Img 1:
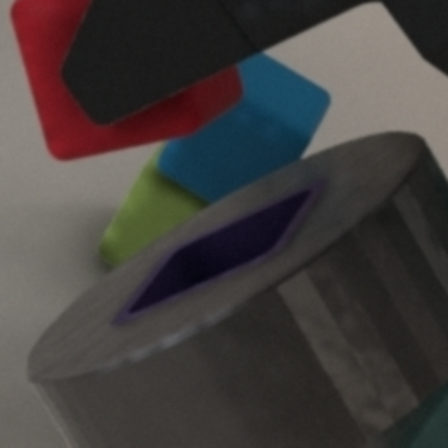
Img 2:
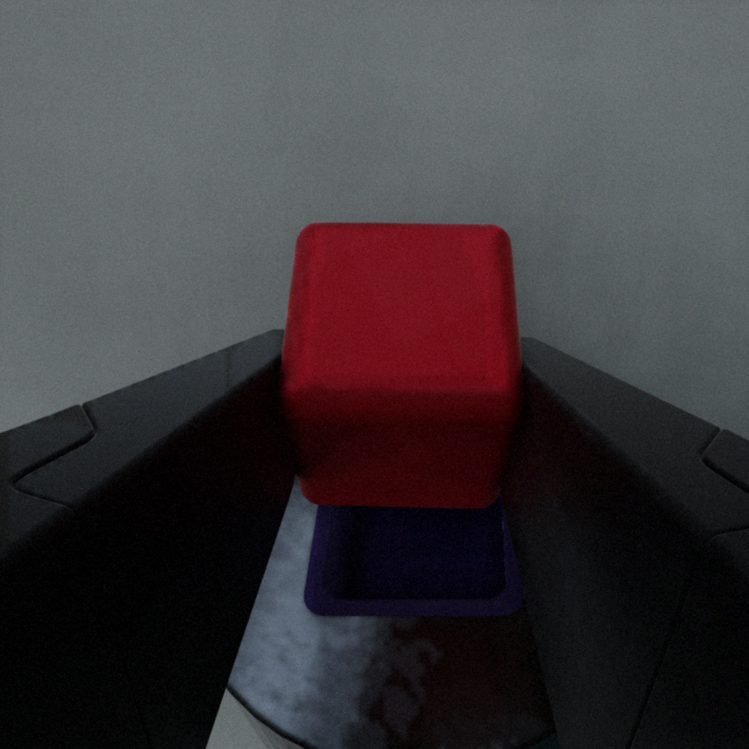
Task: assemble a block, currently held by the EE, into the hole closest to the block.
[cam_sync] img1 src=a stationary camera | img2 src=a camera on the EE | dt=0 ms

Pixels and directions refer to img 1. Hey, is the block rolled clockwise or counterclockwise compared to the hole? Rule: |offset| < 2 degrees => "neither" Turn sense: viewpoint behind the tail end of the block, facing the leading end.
neither
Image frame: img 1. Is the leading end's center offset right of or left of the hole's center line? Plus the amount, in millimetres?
0 mm
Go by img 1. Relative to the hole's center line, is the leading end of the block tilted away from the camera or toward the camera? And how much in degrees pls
1.1 degrees toward
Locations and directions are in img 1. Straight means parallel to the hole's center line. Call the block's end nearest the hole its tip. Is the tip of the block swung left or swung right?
It's swung left.
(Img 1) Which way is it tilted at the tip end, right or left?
left
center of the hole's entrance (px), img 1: (220, 250)
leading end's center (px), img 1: (151, 134)
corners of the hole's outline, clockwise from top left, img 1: (176, 249), (316, 185), (270, 252), (122, 318)
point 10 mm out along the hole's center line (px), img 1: (189, 197)
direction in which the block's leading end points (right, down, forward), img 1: [0.27, 0.96, 0.11]
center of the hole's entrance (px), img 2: (415, 517)
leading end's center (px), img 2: (400, 423)
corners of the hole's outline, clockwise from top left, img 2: (340, 451), (498, 445), (507, 599), (319, 599)
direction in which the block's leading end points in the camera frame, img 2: [0.02, 0.54, 0.84]
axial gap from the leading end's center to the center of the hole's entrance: 22 mm
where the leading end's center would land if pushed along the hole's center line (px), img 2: (416, 516)
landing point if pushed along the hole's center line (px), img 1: (220, 250)
